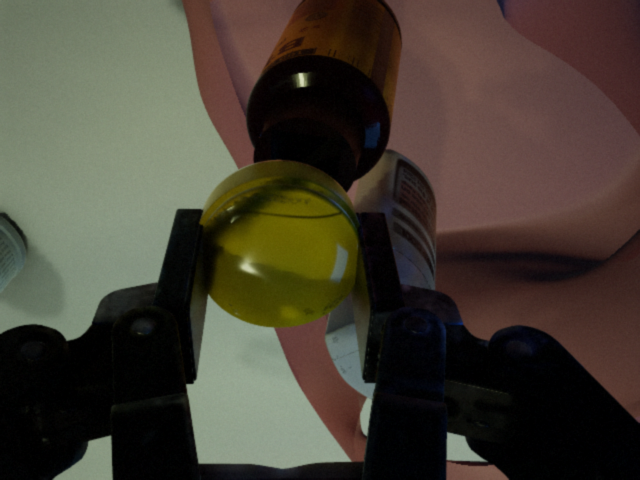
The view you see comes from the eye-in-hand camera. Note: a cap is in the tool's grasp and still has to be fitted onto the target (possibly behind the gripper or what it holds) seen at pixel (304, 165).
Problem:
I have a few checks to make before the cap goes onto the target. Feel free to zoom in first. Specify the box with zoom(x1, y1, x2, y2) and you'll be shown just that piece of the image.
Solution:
zoom(100, 10, 430, 340)
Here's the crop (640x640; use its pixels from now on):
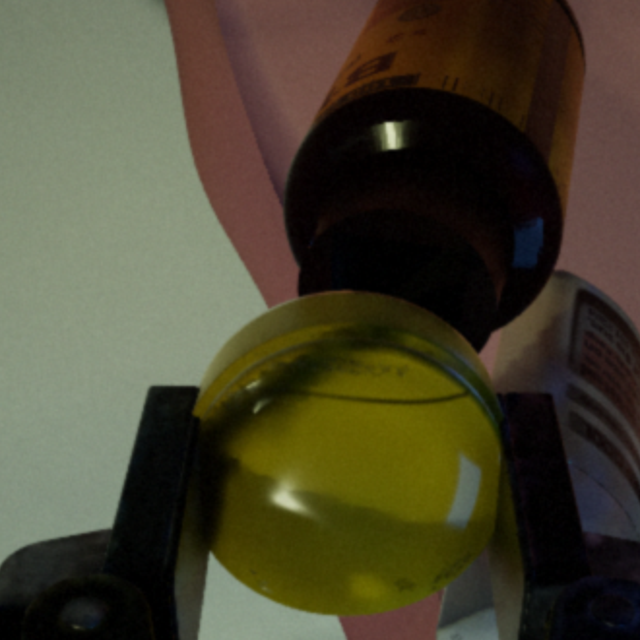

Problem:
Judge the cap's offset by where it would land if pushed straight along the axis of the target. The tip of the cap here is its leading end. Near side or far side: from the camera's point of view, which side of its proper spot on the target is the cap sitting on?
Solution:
Near side

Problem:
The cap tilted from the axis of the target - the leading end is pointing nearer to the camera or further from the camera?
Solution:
further

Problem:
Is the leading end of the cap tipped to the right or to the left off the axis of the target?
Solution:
left

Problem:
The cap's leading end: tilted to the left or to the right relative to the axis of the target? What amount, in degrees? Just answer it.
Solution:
left, 9.9°
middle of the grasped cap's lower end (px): [347, 431]
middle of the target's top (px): [396, 300]
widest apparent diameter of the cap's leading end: 307 px
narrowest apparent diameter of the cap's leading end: 265 px
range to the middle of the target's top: 20.4 cm
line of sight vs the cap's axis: 29.8°
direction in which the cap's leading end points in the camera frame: [-0.07, -0.51, 0.86]
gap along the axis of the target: 39.9 mm
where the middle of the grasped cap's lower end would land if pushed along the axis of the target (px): [397, 279]
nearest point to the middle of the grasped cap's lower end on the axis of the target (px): [346, 455]
